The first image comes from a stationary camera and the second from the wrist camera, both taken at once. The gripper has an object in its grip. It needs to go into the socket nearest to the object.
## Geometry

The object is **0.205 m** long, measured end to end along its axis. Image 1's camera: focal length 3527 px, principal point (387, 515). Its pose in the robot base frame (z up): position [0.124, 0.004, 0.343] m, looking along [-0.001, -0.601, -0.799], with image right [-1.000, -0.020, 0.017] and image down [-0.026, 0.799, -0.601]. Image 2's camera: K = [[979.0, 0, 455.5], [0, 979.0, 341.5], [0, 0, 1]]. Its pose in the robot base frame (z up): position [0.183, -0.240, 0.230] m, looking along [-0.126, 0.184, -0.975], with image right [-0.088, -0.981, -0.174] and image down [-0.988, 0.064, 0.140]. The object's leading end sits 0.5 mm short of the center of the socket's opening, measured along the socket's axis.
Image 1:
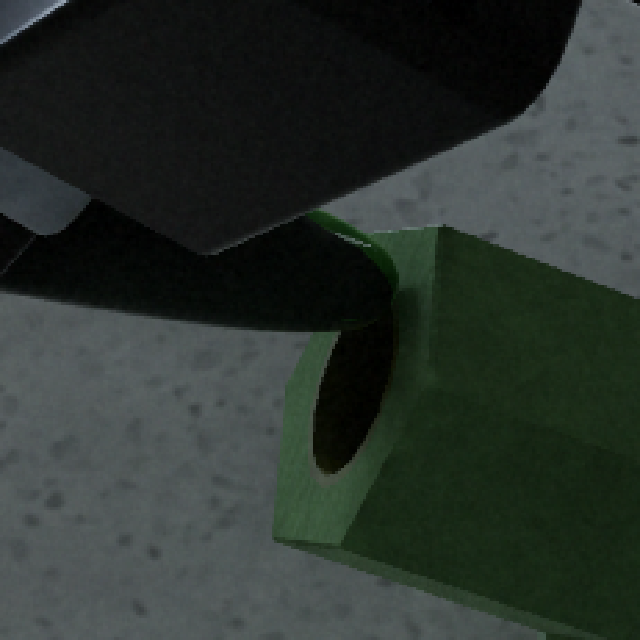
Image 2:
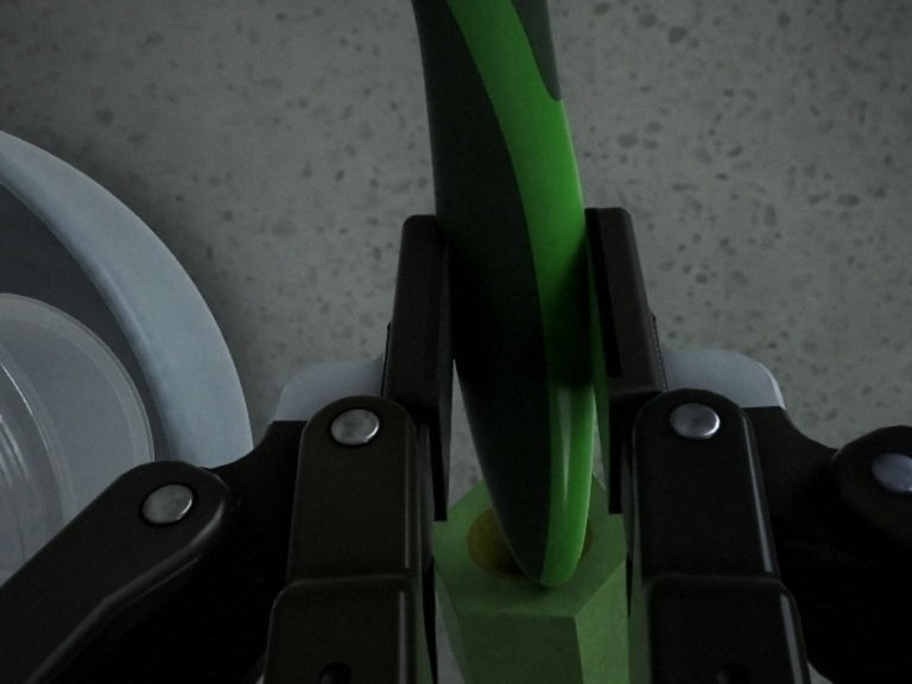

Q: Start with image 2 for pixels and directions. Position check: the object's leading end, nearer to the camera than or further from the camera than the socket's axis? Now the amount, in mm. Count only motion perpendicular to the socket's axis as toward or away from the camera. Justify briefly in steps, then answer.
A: Image 2: leading end at (552, 579), socket at (529, 537)
Image 1: leading end at (396, 293), socket at (352, 384)
Let g be the gap along the axis, d the offset away from image 2's camera, and s the offset to the right in image 2
s ≈ 2.8 mm
In image 2 it looks -7.3 mm out along the axis: 0.69 g + 0.72 d - 0.01 s = -7.3
In image 1 it looks -10.0 mm across the axis (down is positive): 0.78 d - 0.62 s = -10.0
Solving: g = 0.5 mm, d = -10.6 mm
=> 10.6 mm nearer
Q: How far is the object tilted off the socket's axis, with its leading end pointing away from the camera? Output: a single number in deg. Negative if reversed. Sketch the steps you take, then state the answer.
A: If it were straight, the object would be seen about 41° from end-on
It's seen about 49° from end-on
Its tail end leans 49 - 41 = 8° further from the camera, so its leading end points nearer to the camera
=> -8
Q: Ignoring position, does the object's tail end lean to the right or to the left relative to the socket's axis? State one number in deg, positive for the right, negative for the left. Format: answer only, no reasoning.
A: 1
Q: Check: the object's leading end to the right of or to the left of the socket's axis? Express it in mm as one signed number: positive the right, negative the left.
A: 2.8
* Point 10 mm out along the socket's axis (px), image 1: (264, 353)
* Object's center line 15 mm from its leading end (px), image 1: (253, 256)
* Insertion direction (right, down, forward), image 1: [0.88, 0.30, 0.37]
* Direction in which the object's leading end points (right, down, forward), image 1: [0.93, 0.23, 0.28]
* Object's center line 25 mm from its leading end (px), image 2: (535, 452)
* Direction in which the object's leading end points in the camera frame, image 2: [0.15, 0.88, 0.45]
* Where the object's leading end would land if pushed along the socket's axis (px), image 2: (552, 581)
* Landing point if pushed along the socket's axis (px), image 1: (401, 294)
